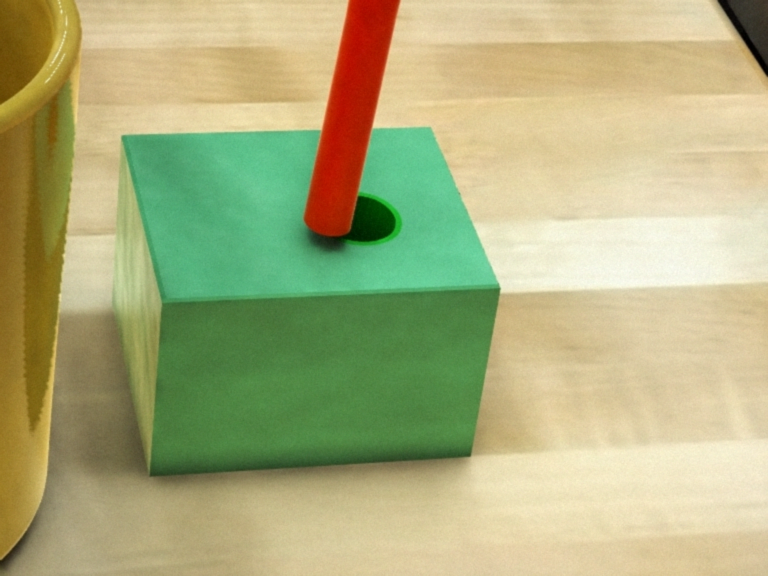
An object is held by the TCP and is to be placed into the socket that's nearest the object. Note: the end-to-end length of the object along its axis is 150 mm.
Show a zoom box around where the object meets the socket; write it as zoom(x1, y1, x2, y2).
zoom(210, 70, 470, 330)
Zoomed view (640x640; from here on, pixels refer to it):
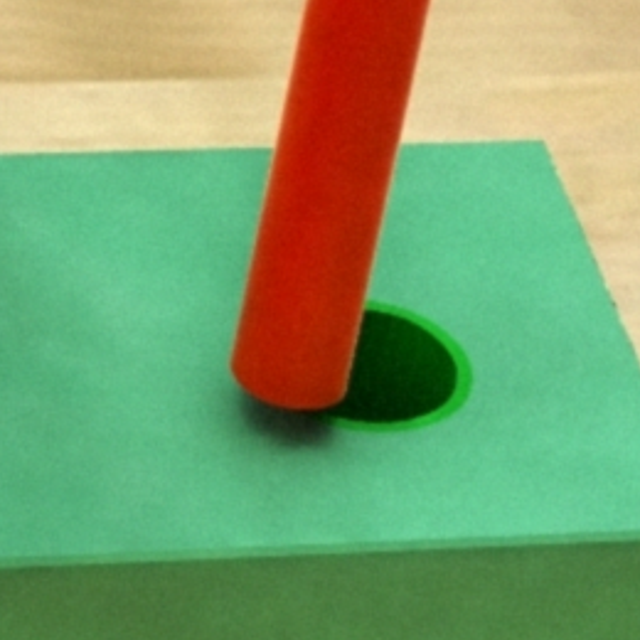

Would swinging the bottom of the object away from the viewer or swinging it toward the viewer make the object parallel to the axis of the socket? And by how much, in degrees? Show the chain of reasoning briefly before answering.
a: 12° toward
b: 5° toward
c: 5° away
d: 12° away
If it were straight, the object would be seen about 55° from end-on
It's seen about 60° from end-on
Its top leans 60 - 55 = 5° away from the viewer, so its bottom points toward the viewer
Answer: c

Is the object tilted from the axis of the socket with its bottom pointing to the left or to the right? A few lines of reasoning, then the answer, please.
Bottom at [287, 375]
30 mm back along its center line: [360, 34]
If it were straight, that would be at [328, 44]
The difference has a component of 30.8 px to the right
At about 13.47 px/mm, that's 30.8 / 13.47 = 2.3 mm
Its top leans asin(2.3 / 30) = 4° that way, so its bottom points to the left
Answer: Left

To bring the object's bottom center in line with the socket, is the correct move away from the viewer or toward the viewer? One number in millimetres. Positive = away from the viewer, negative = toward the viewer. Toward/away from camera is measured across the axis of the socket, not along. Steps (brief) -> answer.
Bottom at [287, 375], socket at [362, 364]
Gap along the axis ≈ 3.4 mm
Pushed straight in, it lands at [283, 411]
Its miss has a component of 56.4 px toward the viewer
Scale that way ≈ 7.29 px/mm
Offset = 56.4 / 7.29 = 7.7 mm
Answer: 7.7
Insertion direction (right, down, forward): [-0.11, 0.80, 0.59]
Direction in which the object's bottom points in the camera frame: [-0.19, 0.83, 0.52]
